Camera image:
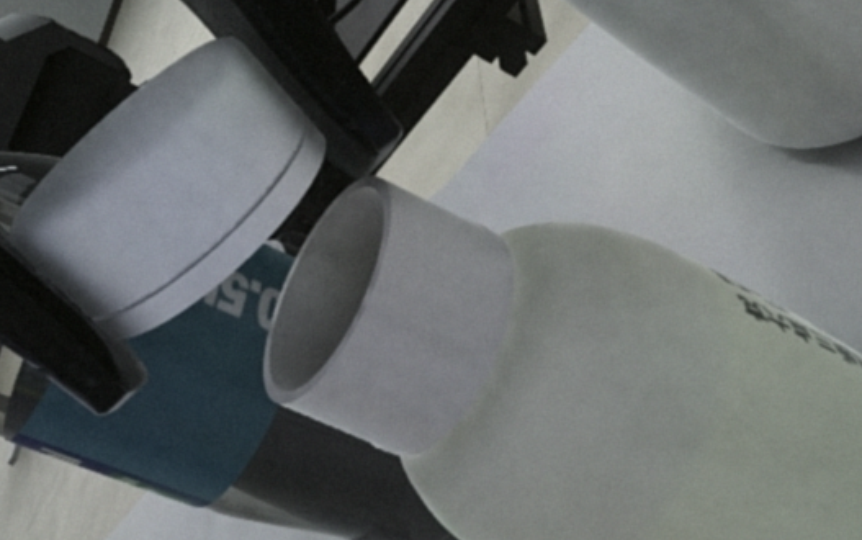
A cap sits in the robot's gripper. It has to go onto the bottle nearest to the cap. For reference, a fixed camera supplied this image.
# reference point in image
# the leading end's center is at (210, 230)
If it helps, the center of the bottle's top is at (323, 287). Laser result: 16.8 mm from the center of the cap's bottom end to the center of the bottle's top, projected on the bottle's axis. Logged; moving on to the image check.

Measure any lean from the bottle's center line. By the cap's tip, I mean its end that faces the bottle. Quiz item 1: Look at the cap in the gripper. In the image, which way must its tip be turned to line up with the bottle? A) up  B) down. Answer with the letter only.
A
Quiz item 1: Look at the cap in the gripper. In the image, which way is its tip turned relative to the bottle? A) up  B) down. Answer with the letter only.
B
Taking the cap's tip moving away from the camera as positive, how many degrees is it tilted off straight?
4.2°
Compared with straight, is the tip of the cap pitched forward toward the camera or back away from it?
The tip is pitched back away from the camera.
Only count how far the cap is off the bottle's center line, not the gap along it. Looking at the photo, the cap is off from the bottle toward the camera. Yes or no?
No
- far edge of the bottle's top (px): (289, 271)
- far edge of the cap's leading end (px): (177, 211)
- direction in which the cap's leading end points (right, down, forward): [0.61, 0.70, 0.36]
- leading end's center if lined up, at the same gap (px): (212, 236)
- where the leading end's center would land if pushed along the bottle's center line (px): (319, 280)
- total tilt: 22.1 degrees
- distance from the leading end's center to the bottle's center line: 2.7 mm
